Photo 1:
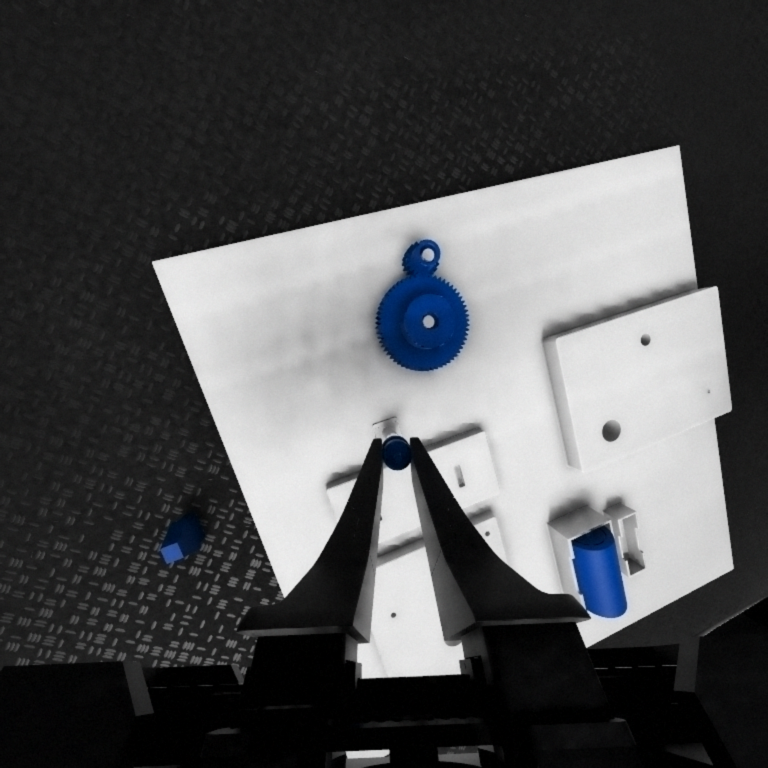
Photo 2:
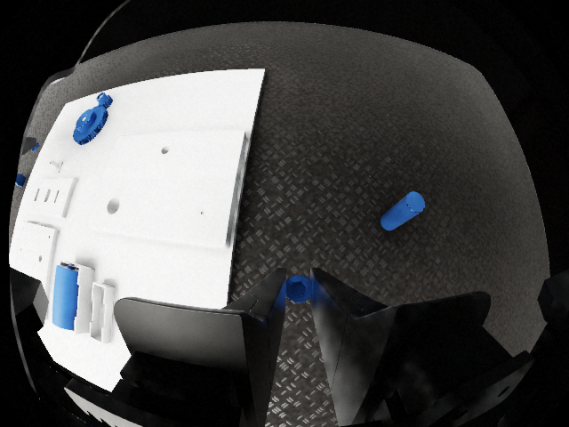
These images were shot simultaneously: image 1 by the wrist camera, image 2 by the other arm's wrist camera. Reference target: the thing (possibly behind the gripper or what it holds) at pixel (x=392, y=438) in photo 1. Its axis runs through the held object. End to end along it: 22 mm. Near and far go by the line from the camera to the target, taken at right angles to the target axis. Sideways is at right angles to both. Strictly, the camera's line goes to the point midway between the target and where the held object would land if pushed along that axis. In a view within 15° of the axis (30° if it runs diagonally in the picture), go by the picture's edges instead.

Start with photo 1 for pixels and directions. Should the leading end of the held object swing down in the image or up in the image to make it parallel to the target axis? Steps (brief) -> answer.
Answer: Leading end at (395, 449)
20 mm back along its center line: (398, 458)
If it were straight, that would be at (405, 464)
The difference has a component of 6.3 px up in the image
At about 2.2 px/mm, that's 6.3 / 2.2 = 2.9 mm
Its back end leans asin(2.9 / 20) = 8° that way, so its leading end points down in the image
Answer: up
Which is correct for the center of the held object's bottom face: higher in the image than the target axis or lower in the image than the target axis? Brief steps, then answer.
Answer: Leading end at (395, 449), target at (392, 438)
Gap along the axis ≈ 31.4 mm
Pushed straight on, it lands at (384, 433)
Its miss has a component of 5.7 px up in the image
Scale that way ≈ 1.56 px/mm
Offset = 5.7 / 1.56 = 3.7 mm
Answer: higher
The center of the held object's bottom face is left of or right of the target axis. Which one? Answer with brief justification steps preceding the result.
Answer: Leading end at (395, 449), target at (392, 438)
Gap along the axis ≈ 31.4 mm
Pushed straight on, it lands at (384, 433)
Its miss has a component of 8.4 px left
Scale that way ≈ 1.56 px/mm
Offset = 8.4 / 1.56 = 5.4 mm
Answer: left
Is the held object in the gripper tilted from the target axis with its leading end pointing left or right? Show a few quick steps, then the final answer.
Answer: Leading end at (395, 449)
20 mm back along its center line: (398, 458)
If it were straight, that would be at (405, 464)
The difference has a component of 7.0 px left
At about 2.2 px/mm, that's 7.0 / 2.2 = 3.2 mm
Its back end leans asin(3.2 / 20) = 9° that way, so its leading end points right
Answer: right
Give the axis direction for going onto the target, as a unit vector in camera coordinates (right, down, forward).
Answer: [-0.18, -0.09, 0.98]
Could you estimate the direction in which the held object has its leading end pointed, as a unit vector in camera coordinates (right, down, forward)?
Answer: [-0.02, 0.06, 1.00]
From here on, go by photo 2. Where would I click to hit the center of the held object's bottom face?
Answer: (36, 148)
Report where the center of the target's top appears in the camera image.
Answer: (50, 162)
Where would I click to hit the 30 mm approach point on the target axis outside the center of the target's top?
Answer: (36, 151)
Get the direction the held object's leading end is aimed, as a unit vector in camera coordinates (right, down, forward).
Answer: [0.10, 0.49, 0.87]
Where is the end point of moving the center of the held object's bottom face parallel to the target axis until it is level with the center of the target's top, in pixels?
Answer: (51, 159)
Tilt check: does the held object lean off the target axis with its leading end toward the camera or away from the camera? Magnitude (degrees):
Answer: Unclear from this view: probably between 26° toward and 3° away. A closer look or another angle would help.
